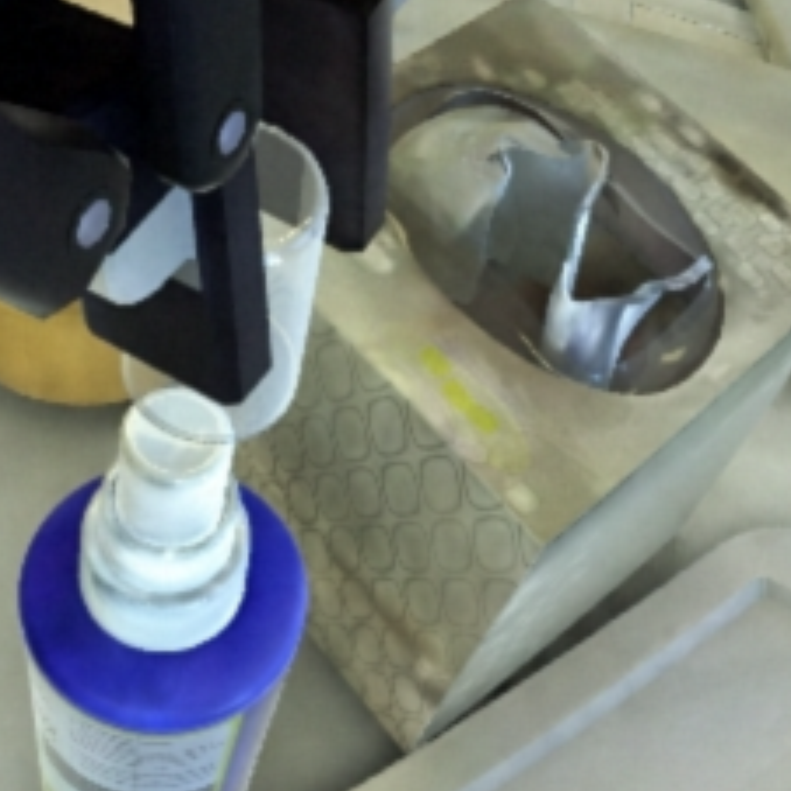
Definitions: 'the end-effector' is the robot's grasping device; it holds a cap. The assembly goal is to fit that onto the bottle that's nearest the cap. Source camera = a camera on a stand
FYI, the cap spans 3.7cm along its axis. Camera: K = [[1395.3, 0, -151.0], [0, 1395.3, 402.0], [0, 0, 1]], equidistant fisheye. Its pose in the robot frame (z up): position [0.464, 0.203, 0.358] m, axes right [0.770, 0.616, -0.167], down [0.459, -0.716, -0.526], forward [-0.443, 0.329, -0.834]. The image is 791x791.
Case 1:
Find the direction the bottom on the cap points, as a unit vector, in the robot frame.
[-0.03, 0.01, -1.00]
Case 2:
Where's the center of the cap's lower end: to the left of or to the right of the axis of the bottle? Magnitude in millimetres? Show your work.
Bottom at (210, 365), bottle at (176, 432)
Gap along the axis ≈ 17.9 mm
Pushed straight on, it lands at (203, 436)
Its miss has a component of 27.0 px to the right
Scale that way ≈ 7.1 px/mm
Offset = 27.0 / 7.1 = 3.8 mm
So: Right, 3.8 mm
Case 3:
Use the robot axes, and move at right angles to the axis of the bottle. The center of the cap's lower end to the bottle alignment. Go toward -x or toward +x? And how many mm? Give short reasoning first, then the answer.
Move to the right ≈ -3.8 mm, along [0.89, 0.46, 0.00]
Move further from the camera ≈ 0.2 mm, along [-0.46, 0.89, 0.00]
x: -3.8 × 0.89 + 0.2 × -0.46 = -3.5 mm
So: -x, 3.5 mm
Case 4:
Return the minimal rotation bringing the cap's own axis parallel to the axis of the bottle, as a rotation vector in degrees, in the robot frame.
[-1, -2, 0]
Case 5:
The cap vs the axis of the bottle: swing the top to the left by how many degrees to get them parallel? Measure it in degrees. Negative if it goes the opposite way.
1
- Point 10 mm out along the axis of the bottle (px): (179, 394)
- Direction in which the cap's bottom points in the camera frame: [0.15, 0.50, 0.85]
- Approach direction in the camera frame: [0.17, 0.53, 0.83]
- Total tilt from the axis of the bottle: 2°
